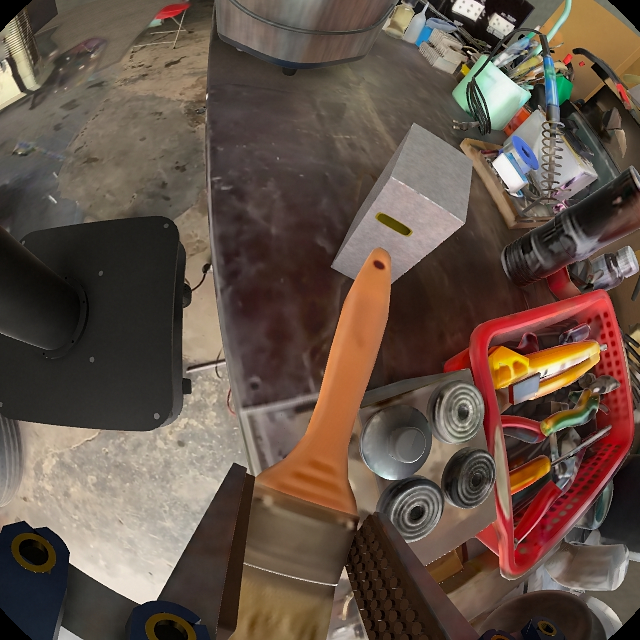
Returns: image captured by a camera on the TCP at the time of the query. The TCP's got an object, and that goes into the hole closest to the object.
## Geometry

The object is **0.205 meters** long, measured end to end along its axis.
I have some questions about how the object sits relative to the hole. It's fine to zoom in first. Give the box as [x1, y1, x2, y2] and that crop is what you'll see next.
[270, 180, 480, 390]
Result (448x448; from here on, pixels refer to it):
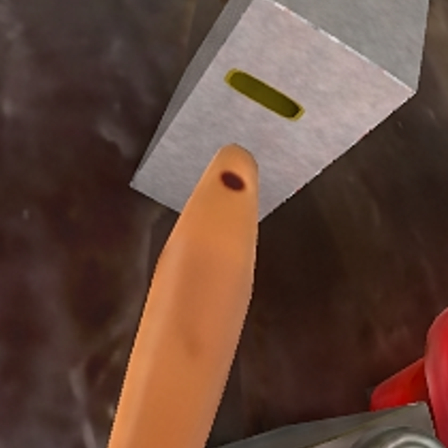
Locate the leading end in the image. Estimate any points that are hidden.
(239, 150)
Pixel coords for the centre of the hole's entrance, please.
(264, 95)
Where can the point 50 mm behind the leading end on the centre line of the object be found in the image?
(200, 296)
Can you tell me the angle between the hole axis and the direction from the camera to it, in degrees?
48°
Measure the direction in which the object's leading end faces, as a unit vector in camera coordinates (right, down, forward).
[0.30, -0.75, 0.58]
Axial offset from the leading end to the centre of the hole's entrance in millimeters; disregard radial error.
18.9 mm
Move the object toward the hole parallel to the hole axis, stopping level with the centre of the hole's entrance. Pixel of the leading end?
(259, 100)
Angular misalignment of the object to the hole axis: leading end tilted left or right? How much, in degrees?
left, 4°
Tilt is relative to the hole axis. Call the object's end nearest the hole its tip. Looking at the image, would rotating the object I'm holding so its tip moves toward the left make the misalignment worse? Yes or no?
Yes
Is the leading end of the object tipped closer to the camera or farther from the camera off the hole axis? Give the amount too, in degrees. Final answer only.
farther, 16°
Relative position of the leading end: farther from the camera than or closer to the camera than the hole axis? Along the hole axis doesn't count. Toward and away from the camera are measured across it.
farther
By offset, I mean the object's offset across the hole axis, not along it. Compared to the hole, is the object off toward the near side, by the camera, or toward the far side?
Toward the far side, 2.8 mm.
